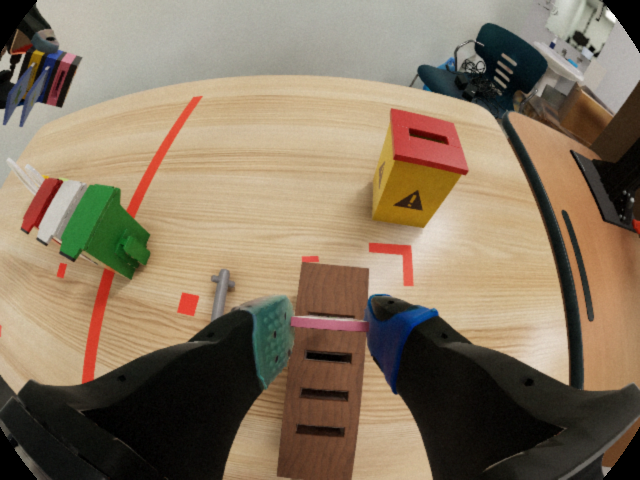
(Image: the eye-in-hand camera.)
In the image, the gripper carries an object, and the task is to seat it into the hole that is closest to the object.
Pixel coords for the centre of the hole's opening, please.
(331, 319)

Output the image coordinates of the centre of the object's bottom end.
(330, 319)

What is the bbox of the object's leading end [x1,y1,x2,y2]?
[309, 315, 351, 323]

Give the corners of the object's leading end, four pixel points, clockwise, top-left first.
(310, 315), (351, 318), (351, 323), (309, 320)

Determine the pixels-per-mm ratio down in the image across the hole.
1.6

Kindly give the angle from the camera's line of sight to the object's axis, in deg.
1

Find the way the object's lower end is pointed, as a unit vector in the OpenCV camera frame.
[0.05, 0.28, 0.96]

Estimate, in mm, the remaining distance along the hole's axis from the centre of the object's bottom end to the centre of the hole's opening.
Unclear when looking along the axis: roughly 0 to 6 mm. A side view would help.

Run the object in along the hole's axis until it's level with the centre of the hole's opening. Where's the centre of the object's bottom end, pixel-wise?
(330, 319)

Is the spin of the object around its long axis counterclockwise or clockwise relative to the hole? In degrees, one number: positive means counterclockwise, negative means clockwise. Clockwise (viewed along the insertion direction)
1

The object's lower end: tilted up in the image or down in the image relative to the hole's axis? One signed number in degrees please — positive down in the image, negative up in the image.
-10

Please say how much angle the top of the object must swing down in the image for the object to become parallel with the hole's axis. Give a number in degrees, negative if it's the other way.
-10

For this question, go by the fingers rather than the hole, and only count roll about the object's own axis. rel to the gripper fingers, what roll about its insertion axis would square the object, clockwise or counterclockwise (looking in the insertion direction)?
counterclockwise

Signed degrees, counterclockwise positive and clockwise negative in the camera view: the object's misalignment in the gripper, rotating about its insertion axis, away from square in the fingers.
-6°

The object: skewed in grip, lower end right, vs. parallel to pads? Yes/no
No

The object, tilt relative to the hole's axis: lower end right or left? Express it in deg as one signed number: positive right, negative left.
4
